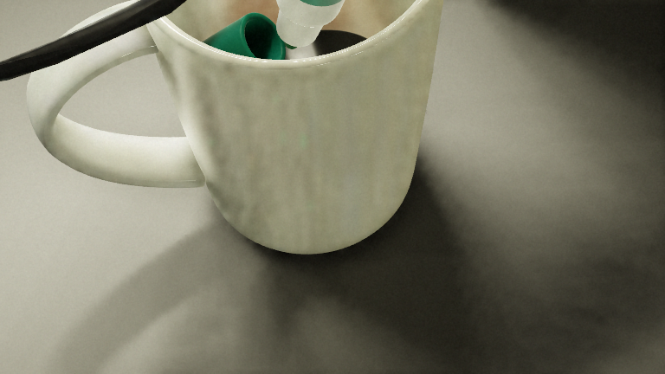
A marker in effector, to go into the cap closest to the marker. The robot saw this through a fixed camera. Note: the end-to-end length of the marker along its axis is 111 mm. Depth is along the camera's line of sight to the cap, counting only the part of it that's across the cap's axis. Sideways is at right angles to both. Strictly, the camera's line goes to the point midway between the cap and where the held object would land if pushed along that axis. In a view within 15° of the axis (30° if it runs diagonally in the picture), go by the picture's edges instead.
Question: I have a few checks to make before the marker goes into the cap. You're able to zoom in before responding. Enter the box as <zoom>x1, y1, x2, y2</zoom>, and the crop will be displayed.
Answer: <zoom>210, 0, 380, 170</zoom>
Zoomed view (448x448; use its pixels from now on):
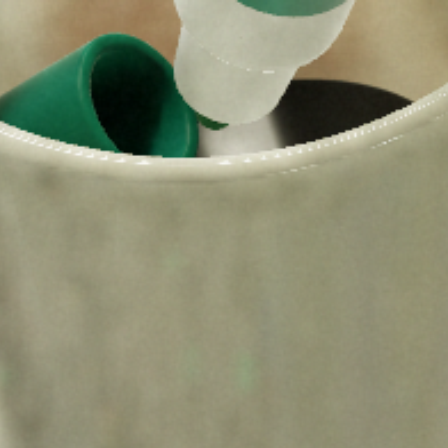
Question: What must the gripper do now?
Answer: Swing the marker's tail end 20° down in the image and 20° away from the camera, pivoting on its leading end. Shift the marker 4.7 mm up in the image and 4.3 mm toward the camera. Then push it straight in.
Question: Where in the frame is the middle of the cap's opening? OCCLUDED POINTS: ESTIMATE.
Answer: (141, 107)
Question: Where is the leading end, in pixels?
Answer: (212, 117)
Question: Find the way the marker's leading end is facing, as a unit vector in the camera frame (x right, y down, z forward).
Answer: [-0.22, 0.49, 0.84]
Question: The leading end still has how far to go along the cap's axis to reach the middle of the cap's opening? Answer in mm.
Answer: 3.4 mm
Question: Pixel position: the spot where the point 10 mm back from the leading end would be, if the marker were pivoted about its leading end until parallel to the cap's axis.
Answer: (277, 75)
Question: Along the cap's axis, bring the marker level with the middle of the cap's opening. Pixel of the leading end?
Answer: (190, 132)
